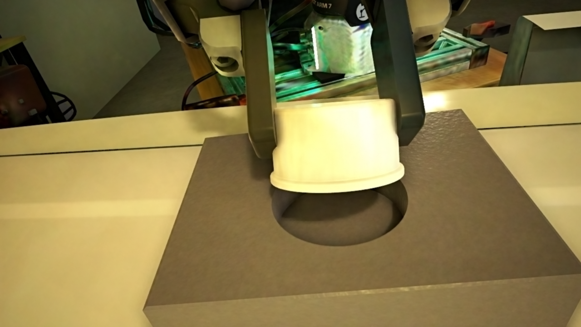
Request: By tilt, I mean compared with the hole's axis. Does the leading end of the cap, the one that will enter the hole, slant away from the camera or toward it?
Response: toward
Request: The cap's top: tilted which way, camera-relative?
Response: Away from the camera.
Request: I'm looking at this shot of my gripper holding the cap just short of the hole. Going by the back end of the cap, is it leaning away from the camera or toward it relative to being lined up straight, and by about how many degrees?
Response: Away from the camera, 25°
